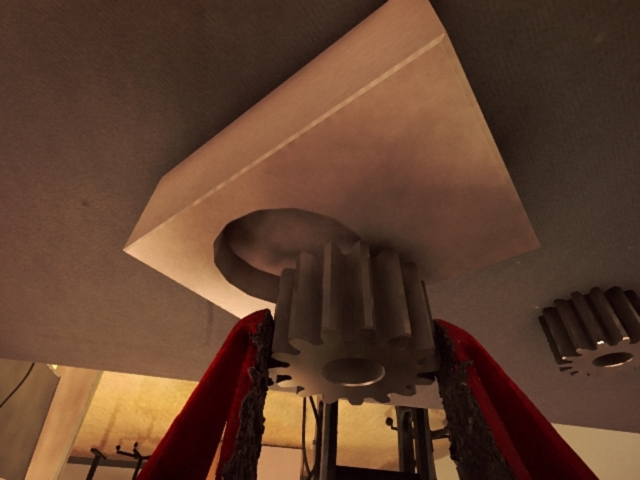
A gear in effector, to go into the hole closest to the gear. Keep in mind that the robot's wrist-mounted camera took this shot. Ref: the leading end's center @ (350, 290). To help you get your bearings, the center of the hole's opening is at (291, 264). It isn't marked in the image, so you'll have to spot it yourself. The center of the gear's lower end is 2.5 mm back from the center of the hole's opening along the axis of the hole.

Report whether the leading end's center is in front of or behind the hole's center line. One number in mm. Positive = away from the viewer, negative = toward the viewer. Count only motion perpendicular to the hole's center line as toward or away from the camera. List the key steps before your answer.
Leading end at (350, 290), hole at (291, 264)
Gap along the axis ≈ 2.5 mm
Pushed straight in, it lands at (350, 283)
Its miss has a component of 16.0 px away from the viewer
Scale that way ≈ 2.04 px/mm
Offset = 16.0 / 2.04 = 7.8 mm
Answer: +7.8
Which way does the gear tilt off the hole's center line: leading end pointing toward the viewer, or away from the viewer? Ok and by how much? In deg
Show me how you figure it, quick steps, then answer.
If it were straight, the gear would be seen about 56° from end-on
It's seen about 53° from end-on
Its tail end leans 56 - 53 = 3° toward the viewer, so its leading end points away from the viewer
Answer: 3° away
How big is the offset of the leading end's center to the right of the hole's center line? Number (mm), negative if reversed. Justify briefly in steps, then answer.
Leading end at (350, 290), hole at (291, 264)
Gap along the axis ≈ 2.5 mm
Pushed straight in, it lands at (350, 283)
Its miss has a component of 59.0 px to the right
Scale that way ≈ 3.43 px/mm
Offset = 59.0 / 3.43 = 17.2 mm
Answer: +17.2
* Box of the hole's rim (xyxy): [213, 208, 370, 305]
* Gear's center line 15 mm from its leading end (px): (351, 335)
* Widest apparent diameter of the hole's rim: 157 px
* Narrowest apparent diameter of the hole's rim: 97 px
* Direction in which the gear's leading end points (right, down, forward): [0.04, -0.71, 0.71]
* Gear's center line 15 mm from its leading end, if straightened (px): (351, 337)
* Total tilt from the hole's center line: 3°
